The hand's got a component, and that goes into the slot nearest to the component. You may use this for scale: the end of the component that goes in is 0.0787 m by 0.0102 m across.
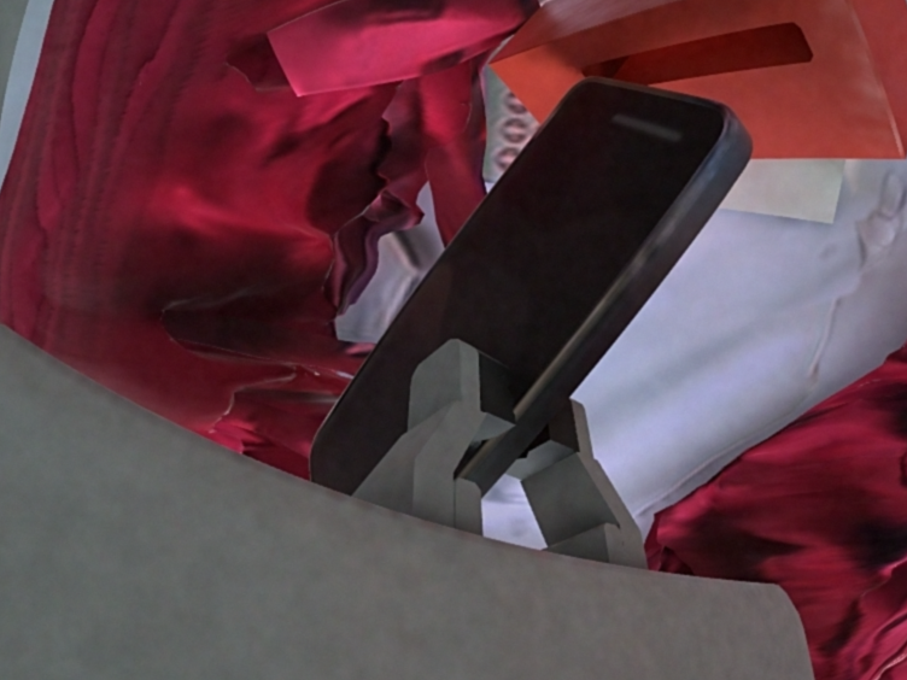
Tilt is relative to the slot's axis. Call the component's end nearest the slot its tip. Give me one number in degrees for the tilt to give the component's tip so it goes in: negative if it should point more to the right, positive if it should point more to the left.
+2°
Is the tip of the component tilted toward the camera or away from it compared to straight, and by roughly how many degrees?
Toward the camera, 21°
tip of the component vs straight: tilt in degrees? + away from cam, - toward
-21°
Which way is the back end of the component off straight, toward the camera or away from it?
Away from the camera, by 21°.
